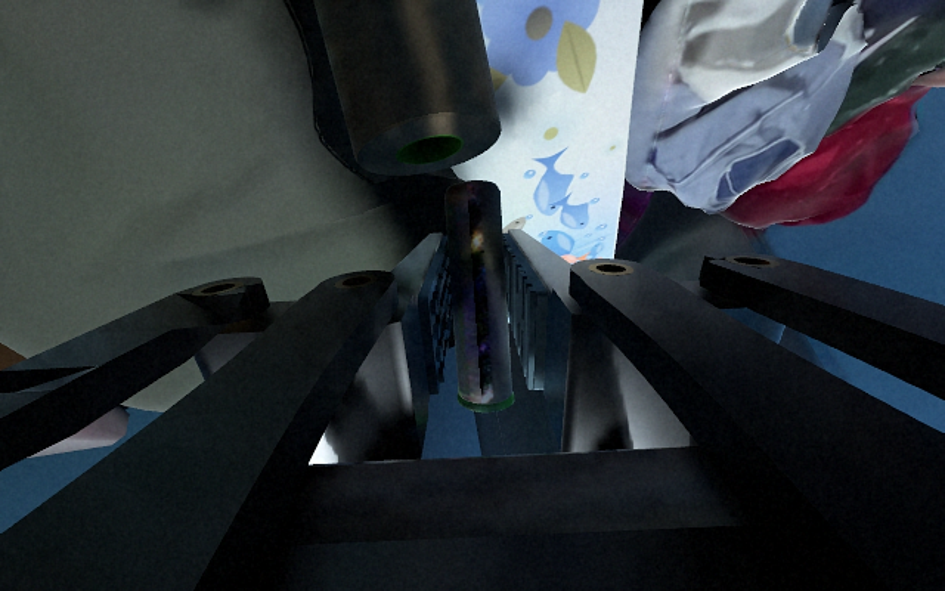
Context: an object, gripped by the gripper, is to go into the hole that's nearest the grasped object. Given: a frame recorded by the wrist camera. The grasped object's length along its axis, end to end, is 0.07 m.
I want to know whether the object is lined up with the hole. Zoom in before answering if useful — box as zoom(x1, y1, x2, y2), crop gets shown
zoom(290, 130, 670, 510)
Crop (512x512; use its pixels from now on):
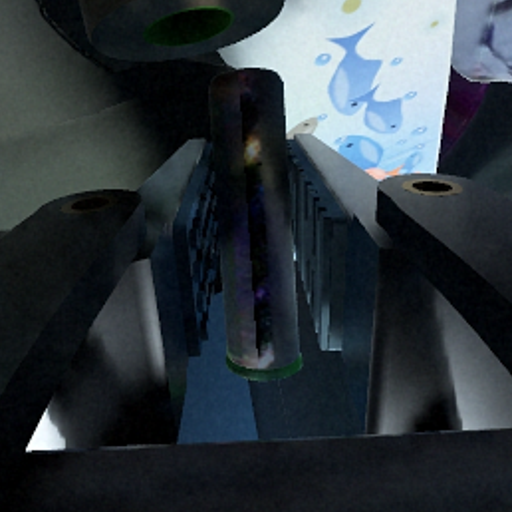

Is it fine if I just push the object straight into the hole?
Not yet. Tilt the object's rear end 10 deg to the right and 4 deg further from the camera, pivoting on its leading end. Move the object 9.9 mm to the left and 4.7 mm nearer to the camera. Then push it straight in.
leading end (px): (245, 78)
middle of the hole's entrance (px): (189, 28)
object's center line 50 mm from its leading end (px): (256, 287)
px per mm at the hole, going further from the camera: 1.6
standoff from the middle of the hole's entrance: 12.2 mm
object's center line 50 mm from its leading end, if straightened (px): (288, 279)
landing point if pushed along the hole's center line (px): (233, 25)
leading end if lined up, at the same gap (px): (202, 84)
